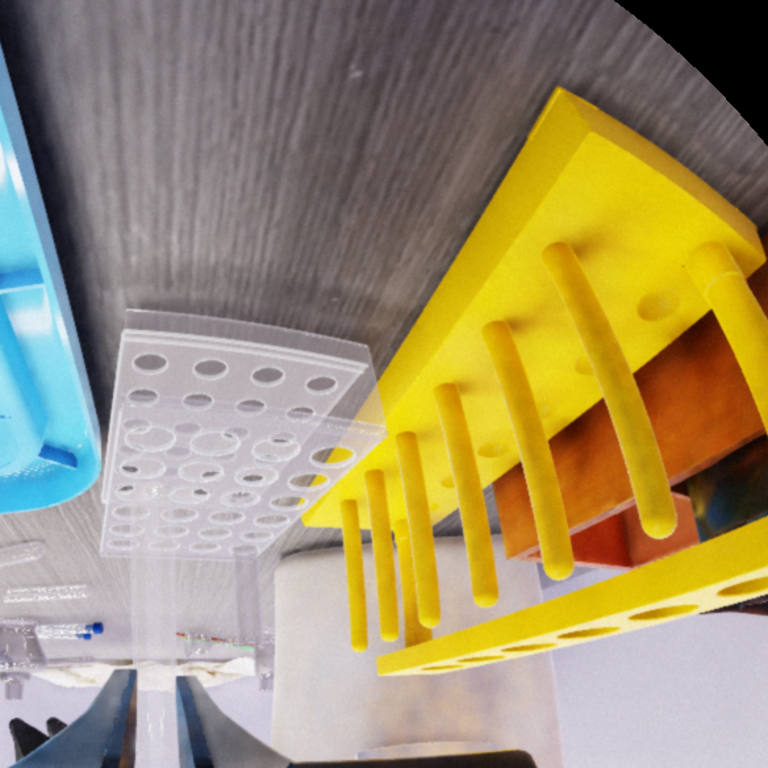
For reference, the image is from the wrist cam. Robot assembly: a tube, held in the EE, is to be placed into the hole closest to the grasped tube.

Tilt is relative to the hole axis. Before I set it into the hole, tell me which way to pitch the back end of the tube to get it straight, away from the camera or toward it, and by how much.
Toward the camera by 15°

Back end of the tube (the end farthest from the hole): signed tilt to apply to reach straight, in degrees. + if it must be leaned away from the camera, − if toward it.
-15°

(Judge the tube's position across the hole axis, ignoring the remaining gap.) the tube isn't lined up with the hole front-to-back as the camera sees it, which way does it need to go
back, away from the camera

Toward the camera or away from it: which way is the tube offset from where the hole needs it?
Toward

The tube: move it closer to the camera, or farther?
Farther
